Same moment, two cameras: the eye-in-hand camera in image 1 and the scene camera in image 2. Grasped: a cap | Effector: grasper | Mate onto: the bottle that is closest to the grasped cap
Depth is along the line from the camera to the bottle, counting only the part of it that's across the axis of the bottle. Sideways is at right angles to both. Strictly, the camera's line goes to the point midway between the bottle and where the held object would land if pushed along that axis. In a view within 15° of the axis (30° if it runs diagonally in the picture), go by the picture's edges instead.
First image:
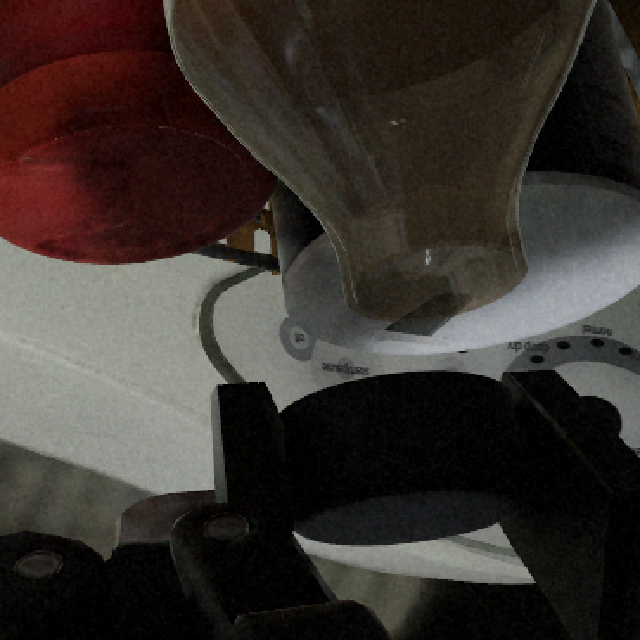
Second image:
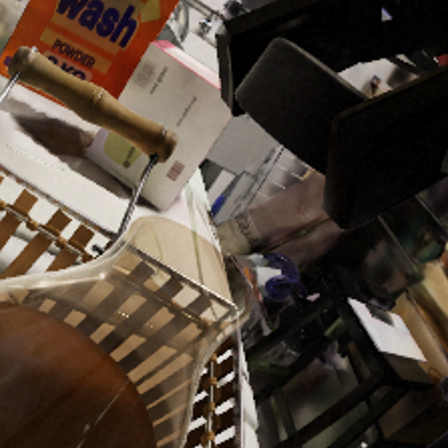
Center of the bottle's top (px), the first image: (435, 284)
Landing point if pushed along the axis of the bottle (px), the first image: (365, 237)
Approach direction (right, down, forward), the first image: [-0.05, -0.92, 0.38]
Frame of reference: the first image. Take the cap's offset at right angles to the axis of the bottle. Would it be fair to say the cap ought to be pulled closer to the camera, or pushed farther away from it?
pushed
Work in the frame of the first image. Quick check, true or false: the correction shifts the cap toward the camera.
False
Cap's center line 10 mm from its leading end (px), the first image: (400, 489)
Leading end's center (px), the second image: (297, 138)
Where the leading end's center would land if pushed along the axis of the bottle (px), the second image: (221, 232)
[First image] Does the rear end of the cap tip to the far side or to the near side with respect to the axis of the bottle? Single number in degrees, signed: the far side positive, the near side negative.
1
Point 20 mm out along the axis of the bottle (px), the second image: (266, 181)
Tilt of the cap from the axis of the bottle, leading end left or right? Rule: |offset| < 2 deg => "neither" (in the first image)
neither
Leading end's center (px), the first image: (390, 412)
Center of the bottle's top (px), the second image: (192, 268)
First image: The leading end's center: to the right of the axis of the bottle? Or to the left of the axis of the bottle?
Left
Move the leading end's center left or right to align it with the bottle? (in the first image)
Right
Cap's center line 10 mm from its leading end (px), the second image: (327, 95)
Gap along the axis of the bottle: 25 mm
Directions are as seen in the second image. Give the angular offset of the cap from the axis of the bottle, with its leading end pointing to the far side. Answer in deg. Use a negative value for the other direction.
1
